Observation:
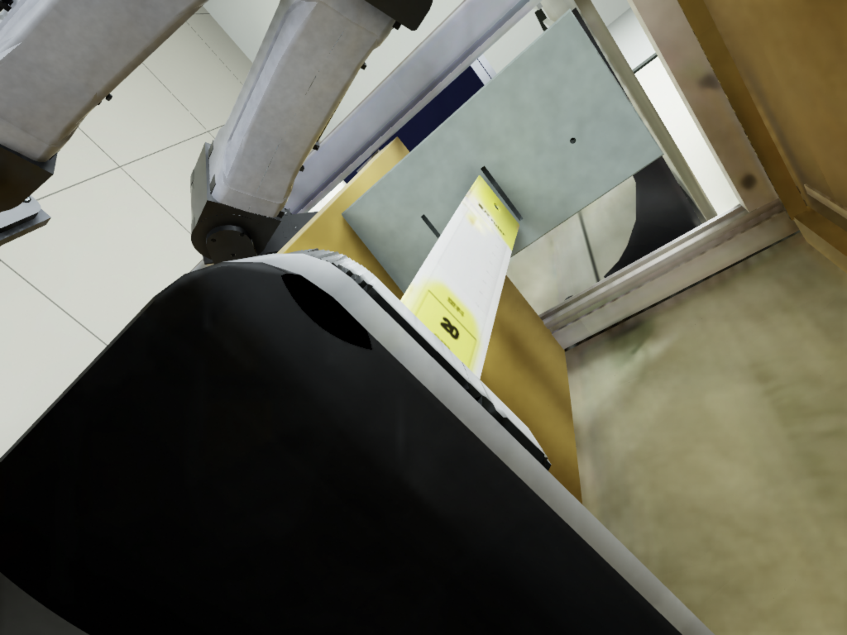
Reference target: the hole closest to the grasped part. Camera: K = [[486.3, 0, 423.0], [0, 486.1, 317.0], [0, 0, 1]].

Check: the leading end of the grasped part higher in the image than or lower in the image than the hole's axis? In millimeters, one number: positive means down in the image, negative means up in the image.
2.8
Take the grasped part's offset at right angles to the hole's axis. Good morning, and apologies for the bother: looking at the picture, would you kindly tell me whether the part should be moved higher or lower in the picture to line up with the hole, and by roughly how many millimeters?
Higher, by 2.8 mm
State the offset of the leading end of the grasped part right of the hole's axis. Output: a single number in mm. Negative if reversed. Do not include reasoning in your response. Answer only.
-0.9
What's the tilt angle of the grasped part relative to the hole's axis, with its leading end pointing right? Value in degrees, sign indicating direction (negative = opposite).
1
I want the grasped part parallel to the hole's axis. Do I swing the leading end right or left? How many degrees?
left, 1 deg
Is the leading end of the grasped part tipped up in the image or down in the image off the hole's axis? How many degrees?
up, 4 deg
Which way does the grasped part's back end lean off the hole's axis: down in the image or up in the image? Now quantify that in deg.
down, 4 deg
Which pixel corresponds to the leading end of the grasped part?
[499, 200]
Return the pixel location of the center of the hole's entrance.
[502, 193]
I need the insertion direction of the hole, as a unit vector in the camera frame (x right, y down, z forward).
[0.24, -0.44, 0.87]
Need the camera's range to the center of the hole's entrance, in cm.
29.8 cm
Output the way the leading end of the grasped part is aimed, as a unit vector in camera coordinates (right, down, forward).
[0.25, -0.50, 0.83]
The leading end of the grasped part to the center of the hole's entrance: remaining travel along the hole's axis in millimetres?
Can't tell exactly from nearly end-on: roughly 0 to 29 mm. A look from the side would settle it.
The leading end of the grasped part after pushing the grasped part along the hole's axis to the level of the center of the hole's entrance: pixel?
[500, 198]
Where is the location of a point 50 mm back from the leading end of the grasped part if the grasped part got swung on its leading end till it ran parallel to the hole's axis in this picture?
[488, 224]
